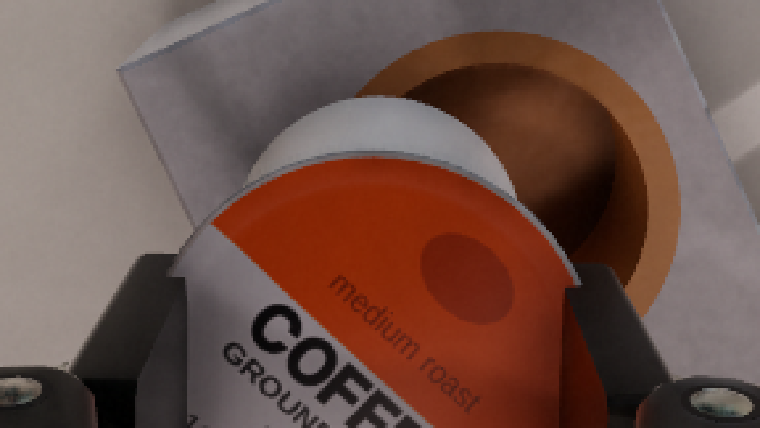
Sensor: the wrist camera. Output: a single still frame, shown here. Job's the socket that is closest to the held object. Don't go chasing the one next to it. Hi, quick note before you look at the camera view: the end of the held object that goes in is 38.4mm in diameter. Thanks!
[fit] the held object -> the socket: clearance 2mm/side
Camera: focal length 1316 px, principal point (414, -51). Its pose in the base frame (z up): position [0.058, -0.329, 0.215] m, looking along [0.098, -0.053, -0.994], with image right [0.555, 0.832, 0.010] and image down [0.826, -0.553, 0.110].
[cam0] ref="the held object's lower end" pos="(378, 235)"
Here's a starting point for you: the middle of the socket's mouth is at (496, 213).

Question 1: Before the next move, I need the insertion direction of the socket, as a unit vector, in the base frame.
[0.00, 0.00, -1.00]
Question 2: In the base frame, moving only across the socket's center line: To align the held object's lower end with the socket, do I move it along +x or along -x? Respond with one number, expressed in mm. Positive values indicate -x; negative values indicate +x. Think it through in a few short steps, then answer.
Move right ≈ 16.3 mm, along [0.48, 0.88, 0.00]
Move farther from the camera ≈ 0.8 mm, along [0.88, -0.48, 0.00]
x: 16.3 × 0.48 + 0.8 × 0.88 = 8.5 mm
Answer: -8.5
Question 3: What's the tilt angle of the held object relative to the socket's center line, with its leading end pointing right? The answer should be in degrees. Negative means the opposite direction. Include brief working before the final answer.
Leading end at (378, 235)
30 mm back along its center line: (374, 319)
If it were straight, that would be at (374, 324)
The difference has a component of 1.2 px right
At about 9.02 px/mm, that's 1.2 / 9.02 = 0.1 mm
Its tail end leans asin(0.1 / 30) = 0° that way
Answer: 0
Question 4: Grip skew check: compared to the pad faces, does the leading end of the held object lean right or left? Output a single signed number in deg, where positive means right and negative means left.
0
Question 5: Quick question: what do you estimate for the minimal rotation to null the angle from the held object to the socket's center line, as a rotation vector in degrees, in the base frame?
[1, 1, 0]
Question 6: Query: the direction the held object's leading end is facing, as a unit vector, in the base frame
[0.01, -0.01, -1.00]
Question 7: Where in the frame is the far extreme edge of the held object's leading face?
(391, 373)
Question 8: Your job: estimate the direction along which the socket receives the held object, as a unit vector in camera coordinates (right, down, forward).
[-0.01, -0.11, 0.99]
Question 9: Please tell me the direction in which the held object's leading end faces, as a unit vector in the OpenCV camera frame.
[-0.01, -0.09, 1.00]
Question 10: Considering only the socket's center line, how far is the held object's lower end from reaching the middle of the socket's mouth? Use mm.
7.5 mm
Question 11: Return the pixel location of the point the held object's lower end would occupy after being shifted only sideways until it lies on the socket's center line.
(500, 230)
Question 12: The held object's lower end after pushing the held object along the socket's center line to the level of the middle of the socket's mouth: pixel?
(379, 218)
